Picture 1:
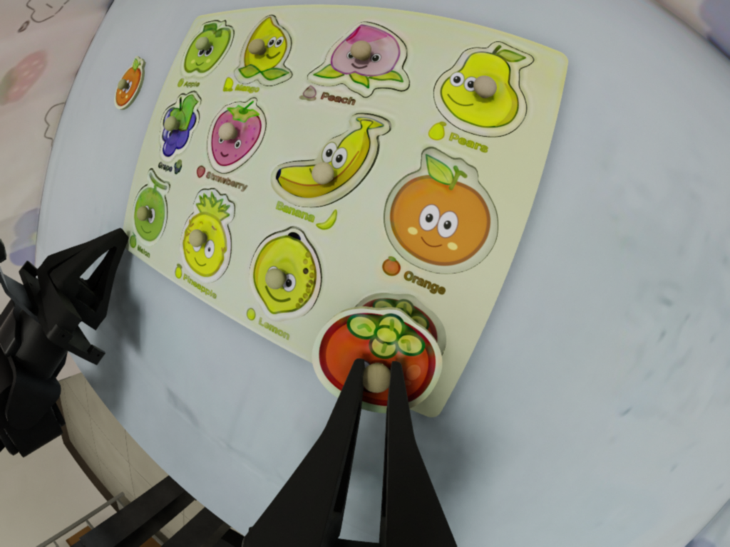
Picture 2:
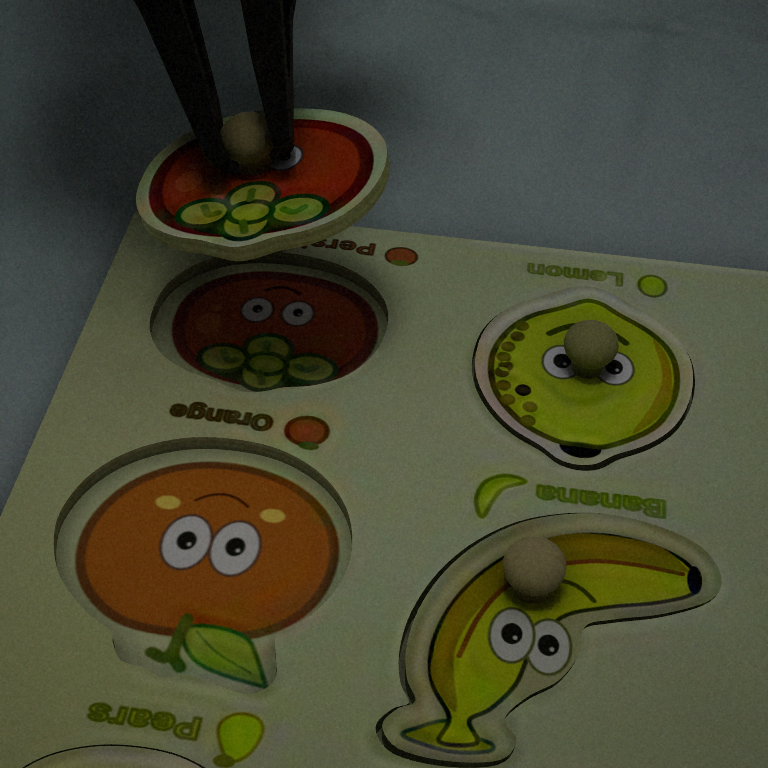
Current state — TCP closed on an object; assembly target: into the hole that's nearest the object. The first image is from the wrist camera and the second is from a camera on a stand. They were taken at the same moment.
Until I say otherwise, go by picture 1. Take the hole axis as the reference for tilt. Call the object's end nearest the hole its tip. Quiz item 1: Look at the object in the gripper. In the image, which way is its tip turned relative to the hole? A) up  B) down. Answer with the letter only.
A

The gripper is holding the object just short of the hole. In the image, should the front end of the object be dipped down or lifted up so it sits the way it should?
down

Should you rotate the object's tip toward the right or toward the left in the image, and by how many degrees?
Toward the right, 10°

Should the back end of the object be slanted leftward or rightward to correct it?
It should be slanted leftward.

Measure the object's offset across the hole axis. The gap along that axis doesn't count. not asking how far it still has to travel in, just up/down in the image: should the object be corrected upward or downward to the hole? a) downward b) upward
a

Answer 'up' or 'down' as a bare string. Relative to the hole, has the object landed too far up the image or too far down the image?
up

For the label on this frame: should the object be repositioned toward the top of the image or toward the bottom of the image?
Bottom
